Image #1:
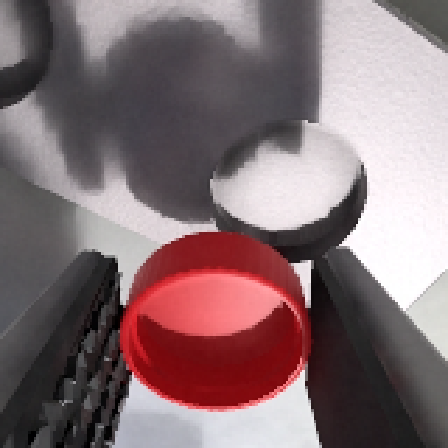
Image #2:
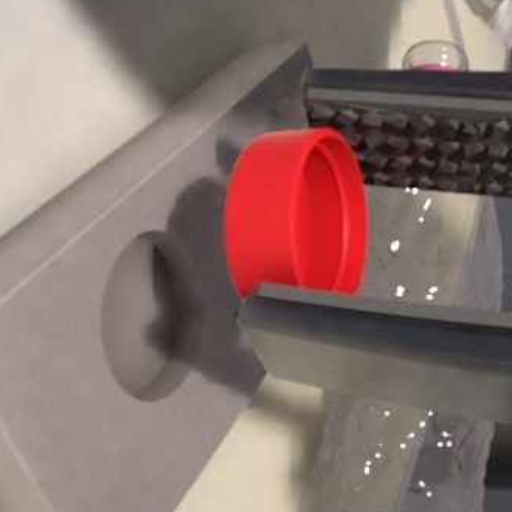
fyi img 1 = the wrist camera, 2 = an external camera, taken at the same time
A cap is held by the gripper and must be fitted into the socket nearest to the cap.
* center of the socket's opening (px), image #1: [287, 198]
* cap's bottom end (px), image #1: [217, 303]
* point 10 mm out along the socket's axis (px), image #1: [291, 224]
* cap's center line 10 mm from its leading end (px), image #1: [215, 341]
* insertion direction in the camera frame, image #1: [0.03, -0.62, 0.78]
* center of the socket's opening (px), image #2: [157, 316]
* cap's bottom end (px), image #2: [269, 226]
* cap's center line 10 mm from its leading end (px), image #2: [326, 225]
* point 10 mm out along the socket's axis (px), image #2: [204, 319]
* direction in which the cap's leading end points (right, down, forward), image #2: [-0.84, 0.09, 0.54]
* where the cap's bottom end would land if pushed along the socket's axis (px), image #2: [153, 229]
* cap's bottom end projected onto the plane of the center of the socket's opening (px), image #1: [221, 235]
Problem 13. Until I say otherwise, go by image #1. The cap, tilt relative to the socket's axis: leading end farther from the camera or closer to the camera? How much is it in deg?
0°
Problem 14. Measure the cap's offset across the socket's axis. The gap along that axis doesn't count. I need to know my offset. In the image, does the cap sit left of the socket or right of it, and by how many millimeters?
Left of it, 13.7 mm
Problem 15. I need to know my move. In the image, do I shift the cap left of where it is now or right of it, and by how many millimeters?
Right of it, 13.7 mm
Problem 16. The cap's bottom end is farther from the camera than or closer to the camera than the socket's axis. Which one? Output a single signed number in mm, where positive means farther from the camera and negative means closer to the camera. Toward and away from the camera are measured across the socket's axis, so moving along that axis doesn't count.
7.6
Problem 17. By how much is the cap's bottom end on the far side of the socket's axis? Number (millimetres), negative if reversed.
7.6
